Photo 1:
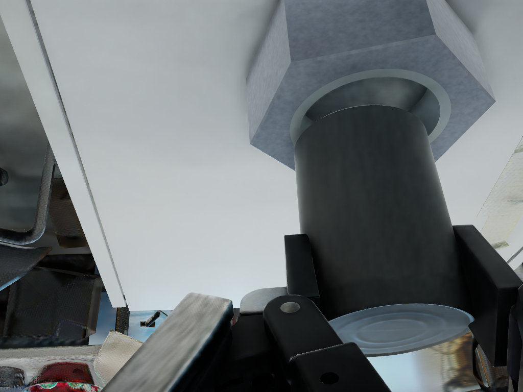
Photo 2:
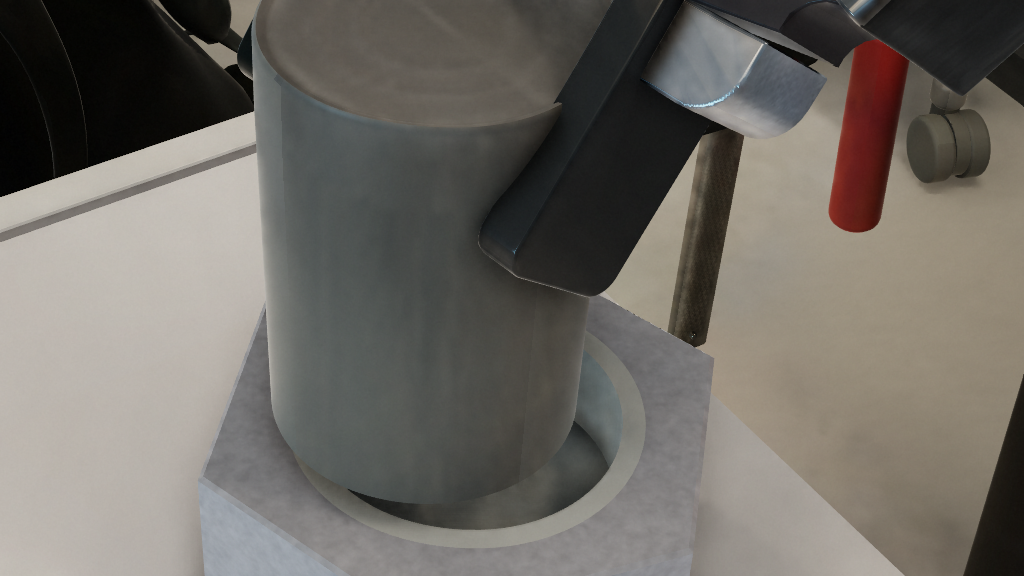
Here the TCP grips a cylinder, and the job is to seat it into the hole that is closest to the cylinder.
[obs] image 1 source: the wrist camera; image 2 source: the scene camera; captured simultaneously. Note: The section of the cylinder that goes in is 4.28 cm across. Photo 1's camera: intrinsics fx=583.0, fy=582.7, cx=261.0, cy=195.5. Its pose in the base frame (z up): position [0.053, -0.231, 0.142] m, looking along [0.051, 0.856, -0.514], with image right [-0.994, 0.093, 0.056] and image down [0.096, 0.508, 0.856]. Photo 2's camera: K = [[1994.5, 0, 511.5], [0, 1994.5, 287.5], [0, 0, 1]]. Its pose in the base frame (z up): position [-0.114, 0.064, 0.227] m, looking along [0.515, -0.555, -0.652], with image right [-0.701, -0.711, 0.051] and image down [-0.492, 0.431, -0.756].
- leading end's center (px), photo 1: (359, 145)
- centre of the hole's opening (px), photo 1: (369, 124)
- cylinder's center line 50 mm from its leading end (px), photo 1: (384, 291)
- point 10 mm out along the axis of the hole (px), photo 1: (374, 150)
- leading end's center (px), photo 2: (424, 397)
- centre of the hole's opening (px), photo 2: (467, 413)
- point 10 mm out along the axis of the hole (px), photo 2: (469, 362)
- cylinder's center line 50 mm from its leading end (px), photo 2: (434, 104)
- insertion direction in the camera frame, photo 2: [-0.05, 0.76, 0.65]
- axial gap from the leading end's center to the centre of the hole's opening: 4.0 mm
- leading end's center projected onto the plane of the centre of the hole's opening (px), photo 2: (423, 418)
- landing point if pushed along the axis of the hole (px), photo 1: (357, 135)
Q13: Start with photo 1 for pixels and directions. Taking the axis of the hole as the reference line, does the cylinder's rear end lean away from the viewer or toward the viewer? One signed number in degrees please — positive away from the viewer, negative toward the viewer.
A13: 0
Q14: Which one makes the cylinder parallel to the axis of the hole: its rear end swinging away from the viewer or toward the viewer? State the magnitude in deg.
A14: 0 degrees
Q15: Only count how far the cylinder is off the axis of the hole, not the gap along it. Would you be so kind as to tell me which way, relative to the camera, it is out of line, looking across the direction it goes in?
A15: Away from the camera
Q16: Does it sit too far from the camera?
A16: Yes.
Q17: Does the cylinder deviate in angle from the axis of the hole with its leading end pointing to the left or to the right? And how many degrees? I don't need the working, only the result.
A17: 0 degrees
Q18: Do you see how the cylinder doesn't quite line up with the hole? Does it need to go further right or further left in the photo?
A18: It needs to go further right.
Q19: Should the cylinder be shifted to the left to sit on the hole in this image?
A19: No
